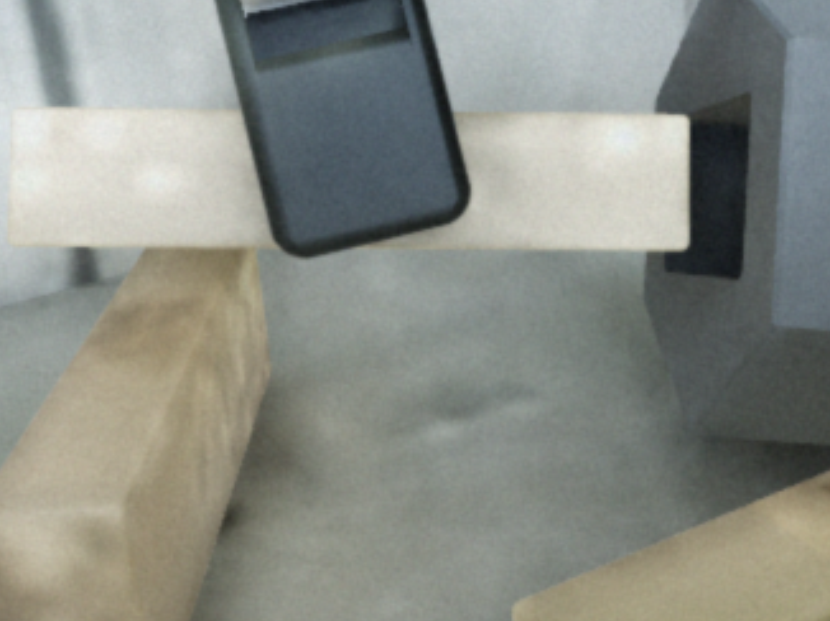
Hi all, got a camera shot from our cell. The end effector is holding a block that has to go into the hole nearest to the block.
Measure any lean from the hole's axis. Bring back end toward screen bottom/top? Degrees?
Toward screen top, 3.7°
